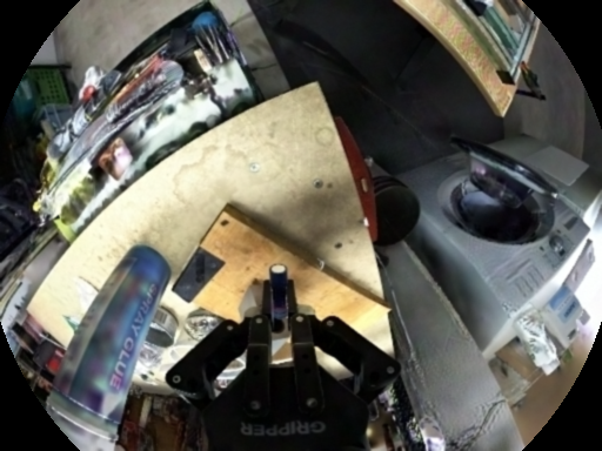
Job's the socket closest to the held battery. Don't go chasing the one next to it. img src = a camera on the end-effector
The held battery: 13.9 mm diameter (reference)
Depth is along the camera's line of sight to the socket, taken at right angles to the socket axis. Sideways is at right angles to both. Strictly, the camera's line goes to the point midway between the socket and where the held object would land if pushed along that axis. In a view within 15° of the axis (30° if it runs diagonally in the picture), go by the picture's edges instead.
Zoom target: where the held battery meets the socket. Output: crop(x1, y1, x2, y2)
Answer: crop(230, 250, 350, 370)
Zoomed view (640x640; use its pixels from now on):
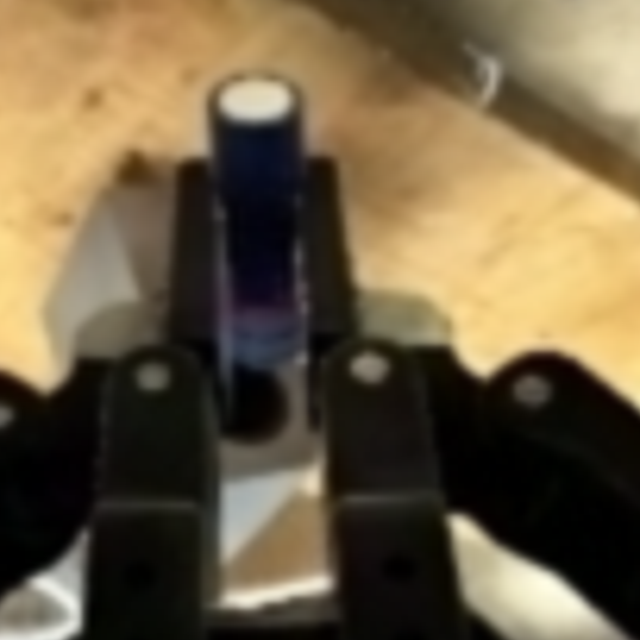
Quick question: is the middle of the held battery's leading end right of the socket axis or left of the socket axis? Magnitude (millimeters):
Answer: left, 1.0 mm
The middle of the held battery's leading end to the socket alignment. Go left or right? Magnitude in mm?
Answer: right, 1.0 mm
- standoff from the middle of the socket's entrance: 17.2 mm
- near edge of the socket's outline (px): [213, 424]
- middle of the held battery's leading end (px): [266, 344]
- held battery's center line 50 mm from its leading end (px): [255, 99]
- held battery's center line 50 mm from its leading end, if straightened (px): [409, 148]
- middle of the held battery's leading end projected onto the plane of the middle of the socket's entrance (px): [227, 396]
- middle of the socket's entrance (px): [235, 394]
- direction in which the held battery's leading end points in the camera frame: [-0.02, 0.92, 0.40]
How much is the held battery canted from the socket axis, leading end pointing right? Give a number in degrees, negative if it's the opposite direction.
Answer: +25.2
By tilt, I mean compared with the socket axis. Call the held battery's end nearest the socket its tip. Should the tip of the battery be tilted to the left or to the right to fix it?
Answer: The tip should be tilted to the left.
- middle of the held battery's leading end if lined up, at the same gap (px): [275, 343]
